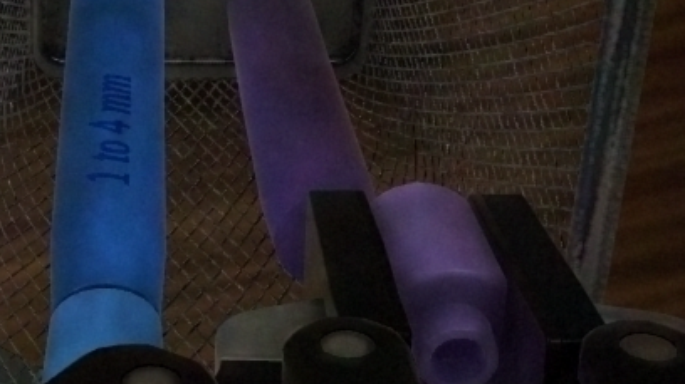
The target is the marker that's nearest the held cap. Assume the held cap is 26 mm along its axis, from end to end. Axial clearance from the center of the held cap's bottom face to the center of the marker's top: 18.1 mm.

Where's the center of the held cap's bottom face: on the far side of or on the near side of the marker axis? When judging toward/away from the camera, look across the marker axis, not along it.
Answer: Near side

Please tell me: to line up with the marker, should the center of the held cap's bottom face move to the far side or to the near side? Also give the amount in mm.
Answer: Far side, 9.2 mm

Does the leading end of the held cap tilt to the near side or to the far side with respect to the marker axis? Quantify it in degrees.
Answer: Near side, 1 degree

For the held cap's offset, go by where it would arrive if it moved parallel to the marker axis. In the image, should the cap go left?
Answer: Yes

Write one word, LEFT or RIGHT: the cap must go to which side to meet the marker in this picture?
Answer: LEFT

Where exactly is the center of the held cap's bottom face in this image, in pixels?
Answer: (415, 234)

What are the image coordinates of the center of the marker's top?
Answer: (329, 241)

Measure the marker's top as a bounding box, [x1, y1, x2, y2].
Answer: [274, 192, 385, 288]

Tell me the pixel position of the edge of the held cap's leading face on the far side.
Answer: (428, 285)

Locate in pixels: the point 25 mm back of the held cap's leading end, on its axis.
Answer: (454, 357)

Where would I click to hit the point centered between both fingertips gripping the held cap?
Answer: (409, 266)

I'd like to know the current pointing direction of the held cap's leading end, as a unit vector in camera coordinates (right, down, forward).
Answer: [-0.02, -0.44, 0.90]

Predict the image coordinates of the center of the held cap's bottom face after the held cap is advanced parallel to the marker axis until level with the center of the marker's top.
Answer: (392, 165)

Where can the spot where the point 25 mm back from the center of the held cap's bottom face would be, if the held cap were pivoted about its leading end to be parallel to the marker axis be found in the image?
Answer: (455, 354)
